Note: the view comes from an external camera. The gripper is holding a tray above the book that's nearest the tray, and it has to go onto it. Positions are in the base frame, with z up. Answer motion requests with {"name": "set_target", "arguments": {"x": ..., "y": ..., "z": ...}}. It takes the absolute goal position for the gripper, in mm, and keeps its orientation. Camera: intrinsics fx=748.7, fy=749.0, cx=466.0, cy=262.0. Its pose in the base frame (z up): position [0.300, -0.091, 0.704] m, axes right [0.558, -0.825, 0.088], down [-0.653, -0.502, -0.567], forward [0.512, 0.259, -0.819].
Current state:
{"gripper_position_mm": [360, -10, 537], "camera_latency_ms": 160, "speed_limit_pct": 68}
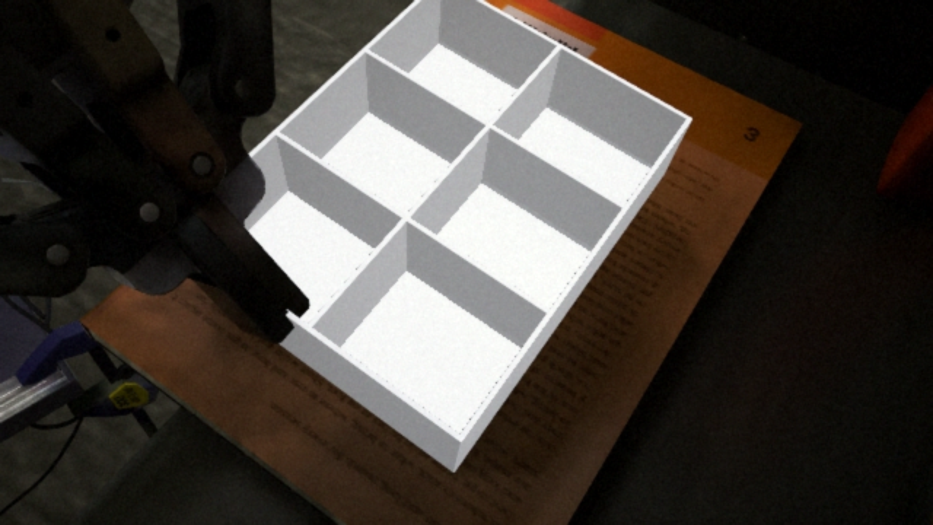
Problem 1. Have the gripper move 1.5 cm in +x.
{"name": "set_target", "arguments": {"x": 375, "y": -10, "z": 537}}
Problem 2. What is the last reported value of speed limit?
68%
